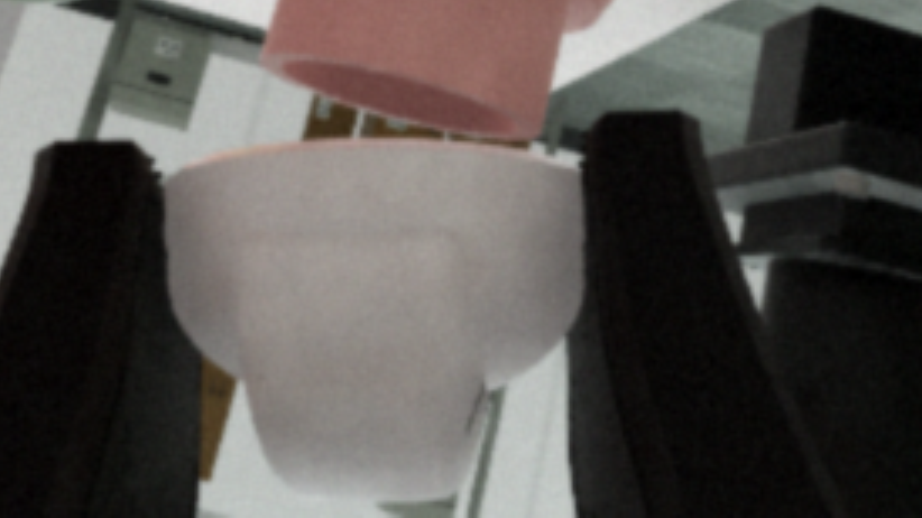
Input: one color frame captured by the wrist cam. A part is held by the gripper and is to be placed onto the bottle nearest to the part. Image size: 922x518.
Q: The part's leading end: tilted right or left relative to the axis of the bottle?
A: Left
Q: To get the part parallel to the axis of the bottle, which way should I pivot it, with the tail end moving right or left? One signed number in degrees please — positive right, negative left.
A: -14
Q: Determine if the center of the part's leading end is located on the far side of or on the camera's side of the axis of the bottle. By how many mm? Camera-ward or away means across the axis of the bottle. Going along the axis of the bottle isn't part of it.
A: Far side, 4.1 mm
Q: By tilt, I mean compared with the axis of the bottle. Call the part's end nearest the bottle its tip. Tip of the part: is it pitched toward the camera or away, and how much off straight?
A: Away, 4°
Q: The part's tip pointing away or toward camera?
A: away
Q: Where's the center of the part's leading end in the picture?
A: (380, 177)
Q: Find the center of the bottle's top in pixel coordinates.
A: (399, 99)
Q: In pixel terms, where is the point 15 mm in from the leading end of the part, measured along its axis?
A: (376, 421)
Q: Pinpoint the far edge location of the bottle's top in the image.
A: (394, 120)
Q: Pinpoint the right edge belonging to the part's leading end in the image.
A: (588, 179)
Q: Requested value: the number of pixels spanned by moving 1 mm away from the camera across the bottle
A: 2.5
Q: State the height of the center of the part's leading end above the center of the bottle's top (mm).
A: 4.7 mm
